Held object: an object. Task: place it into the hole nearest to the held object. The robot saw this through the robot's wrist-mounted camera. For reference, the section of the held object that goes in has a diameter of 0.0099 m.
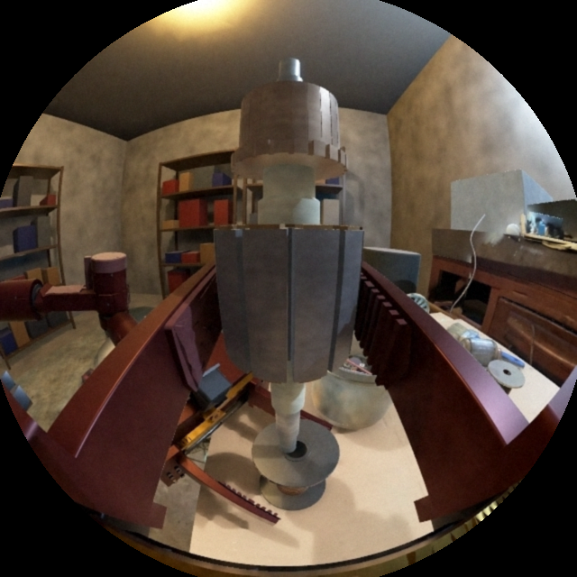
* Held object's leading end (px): (287, 446)
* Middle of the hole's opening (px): (296, 449)
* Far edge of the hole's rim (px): (296, 440)
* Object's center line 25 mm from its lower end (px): (287, 425)
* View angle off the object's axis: 28 degrees
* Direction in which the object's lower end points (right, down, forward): [-0.01, 0.95, 0.31]
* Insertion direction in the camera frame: [-0.02, 0.96, 0.26]
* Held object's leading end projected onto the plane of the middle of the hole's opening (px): (287, 451)

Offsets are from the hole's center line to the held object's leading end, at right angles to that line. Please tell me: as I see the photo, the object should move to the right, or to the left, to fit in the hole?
To the right

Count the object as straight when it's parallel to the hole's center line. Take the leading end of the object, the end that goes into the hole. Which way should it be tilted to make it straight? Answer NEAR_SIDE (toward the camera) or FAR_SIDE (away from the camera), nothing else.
NEAR_SIDE

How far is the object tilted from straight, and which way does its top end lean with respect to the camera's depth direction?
3 degrees, top end toward the camera

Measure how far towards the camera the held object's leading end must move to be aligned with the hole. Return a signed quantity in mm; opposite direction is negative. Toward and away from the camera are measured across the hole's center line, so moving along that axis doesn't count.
-2.0

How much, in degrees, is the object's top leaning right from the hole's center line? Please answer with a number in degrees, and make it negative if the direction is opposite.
-1
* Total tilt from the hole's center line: 3 degrees
